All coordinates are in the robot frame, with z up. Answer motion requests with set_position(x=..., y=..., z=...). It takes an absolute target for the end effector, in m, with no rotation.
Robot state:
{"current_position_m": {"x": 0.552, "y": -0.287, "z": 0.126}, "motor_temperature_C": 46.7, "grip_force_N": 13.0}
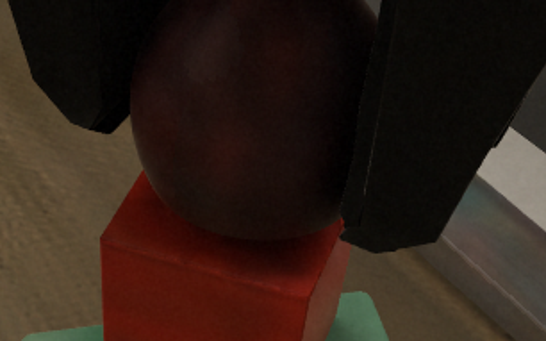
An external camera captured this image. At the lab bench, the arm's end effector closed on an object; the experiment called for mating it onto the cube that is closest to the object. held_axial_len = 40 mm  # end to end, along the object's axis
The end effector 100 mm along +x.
set_position(x=0.652, y=-0.287, z=0.126)
